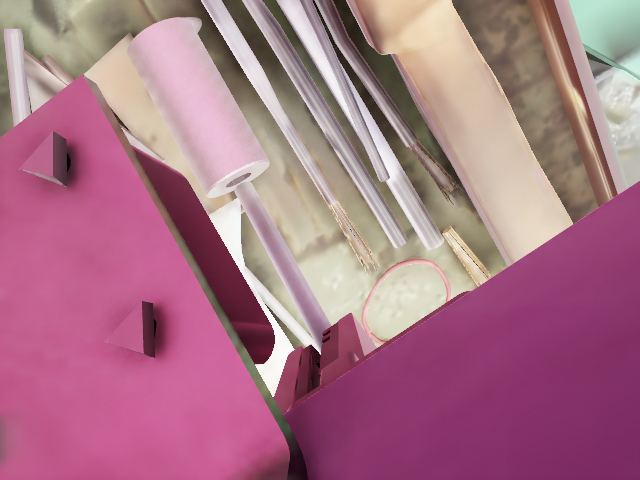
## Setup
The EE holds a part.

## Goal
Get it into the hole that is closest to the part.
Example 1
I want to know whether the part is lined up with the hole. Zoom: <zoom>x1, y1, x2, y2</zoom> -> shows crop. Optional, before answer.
<zoom>190, 160, 300, 270</zoom>
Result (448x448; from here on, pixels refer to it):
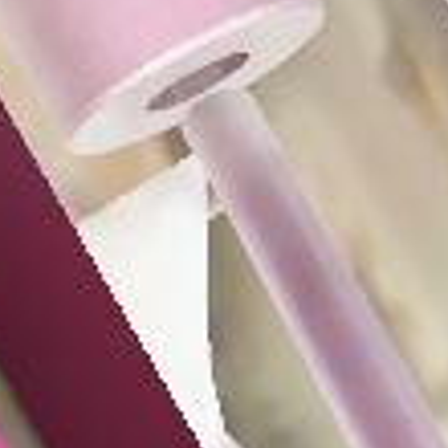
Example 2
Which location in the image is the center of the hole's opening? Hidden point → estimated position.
(198, 82)
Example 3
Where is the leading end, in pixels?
(217, 114)
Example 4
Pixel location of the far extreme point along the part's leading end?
(227, 133)
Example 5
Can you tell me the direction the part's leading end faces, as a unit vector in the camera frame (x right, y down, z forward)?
[-0.46, -0.77, 0.44]
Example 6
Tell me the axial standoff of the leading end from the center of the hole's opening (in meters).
0.0025 m
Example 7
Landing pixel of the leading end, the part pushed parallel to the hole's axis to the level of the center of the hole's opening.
(197, 78)
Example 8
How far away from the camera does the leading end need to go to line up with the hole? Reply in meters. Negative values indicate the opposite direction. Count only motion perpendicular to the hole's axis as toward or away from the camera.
0.0010
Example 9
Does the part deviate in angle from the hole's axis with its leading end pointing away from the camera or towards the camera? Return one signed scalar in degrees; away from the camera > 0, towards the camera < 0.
23
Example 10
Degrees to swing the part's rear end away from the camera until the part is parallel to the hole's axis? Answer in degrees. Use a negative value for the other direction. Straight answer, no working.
23
